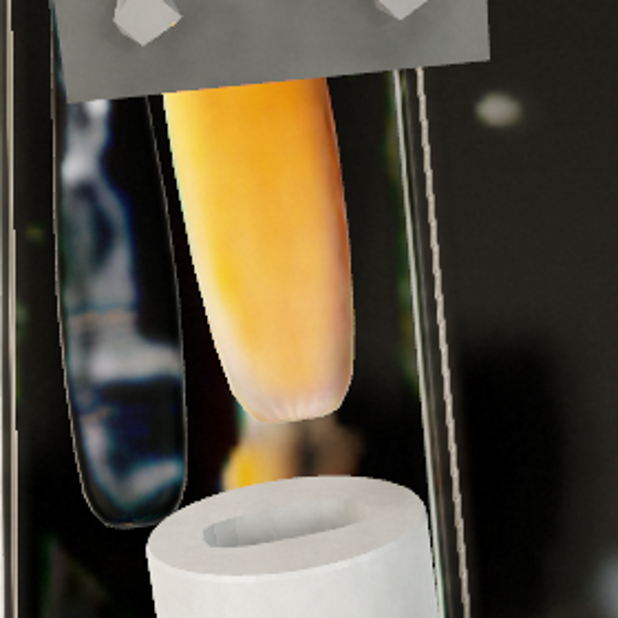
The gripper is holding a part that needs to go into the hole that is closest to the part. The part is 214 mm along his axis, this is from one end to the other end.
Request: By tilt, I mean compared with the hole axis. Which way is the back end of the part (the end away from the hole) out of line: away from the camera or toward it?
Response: Away from the camera
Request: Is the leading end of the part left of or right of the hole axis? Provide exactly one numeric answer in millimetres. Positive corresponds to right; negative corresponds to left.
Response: 3
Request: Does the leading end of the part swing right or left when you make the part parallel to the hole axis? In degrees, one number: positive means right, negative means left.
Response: -2
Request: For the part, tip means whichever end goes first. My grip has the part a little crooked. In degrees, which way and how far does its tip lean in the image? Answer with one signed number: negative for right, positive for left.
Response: -2°
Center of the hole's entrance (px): (286, 522)
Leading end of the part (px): (299, 419)
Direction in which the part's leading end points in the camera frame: [0.17, 0.99, 0.01]
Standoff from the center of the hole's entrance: 11 mm
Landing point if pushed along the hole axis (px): (312, 516)
